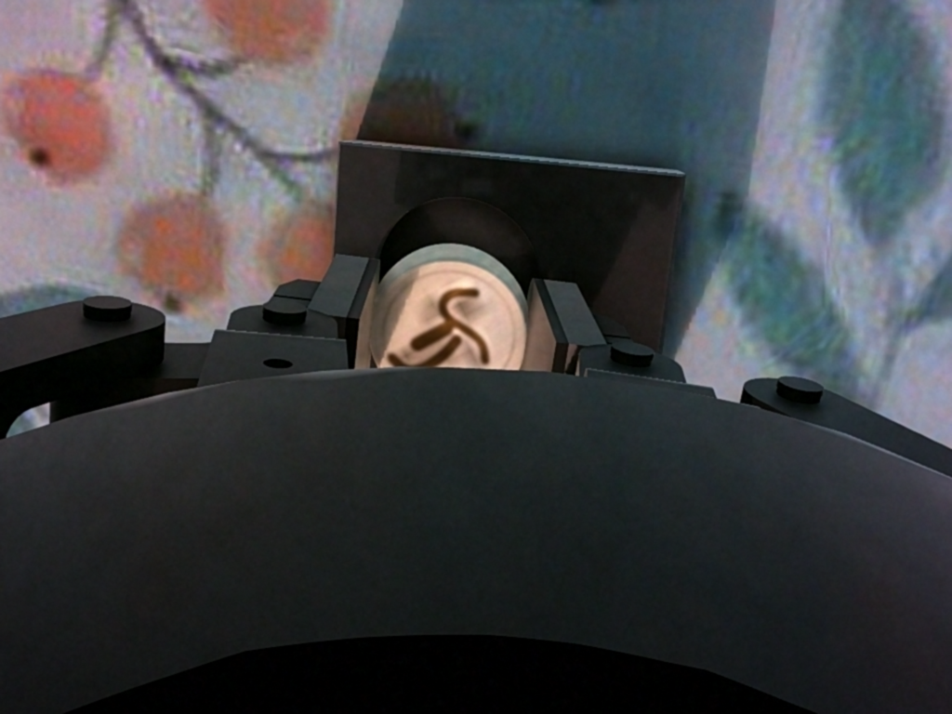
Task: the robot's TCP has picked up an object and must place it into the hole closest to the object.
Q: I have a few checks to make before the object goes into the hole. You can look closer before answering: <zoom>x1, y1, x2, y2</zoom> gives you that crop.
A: <zoom>250, 110, 700, 560</zoom>
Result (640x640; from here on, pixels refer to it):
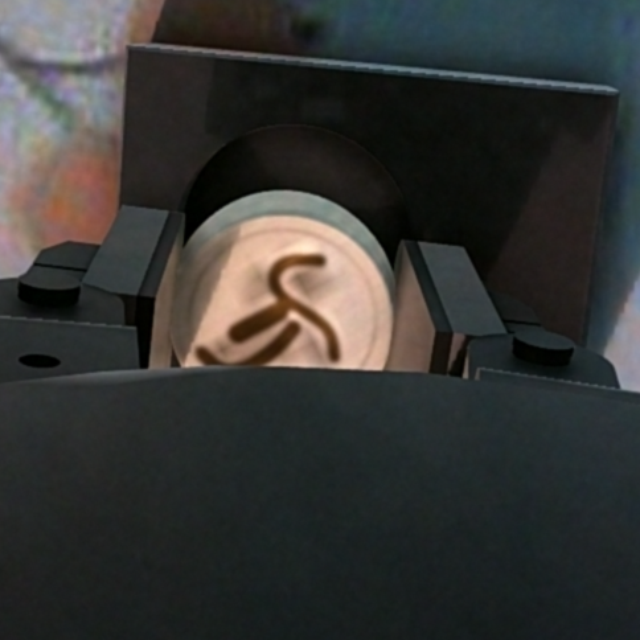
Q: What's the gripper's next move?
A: Tilt the object's rear end 6° to the left and 5° toward the top of the picture, pivoting on its leading end. Shift the object 5 mm toward the top of the picture. Then guide it straight in.
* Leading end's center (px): (282, 295)
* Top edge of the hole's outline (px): (291, 123)
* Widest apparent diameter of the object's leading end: 218 px
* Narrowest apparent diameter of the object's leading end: 208 px
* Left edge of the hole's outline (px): (172, 244)
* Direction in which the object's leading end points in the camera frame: [-0.02, -0.30, 0.95]
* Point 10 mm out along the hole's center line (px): (282, 259)
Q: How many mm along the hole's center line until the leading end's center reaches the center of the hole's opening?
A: Hard to tell from nearly end-on: about 0 to 9 mm. A side view would help.
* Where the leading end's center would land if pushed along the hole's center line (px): (286, 289)
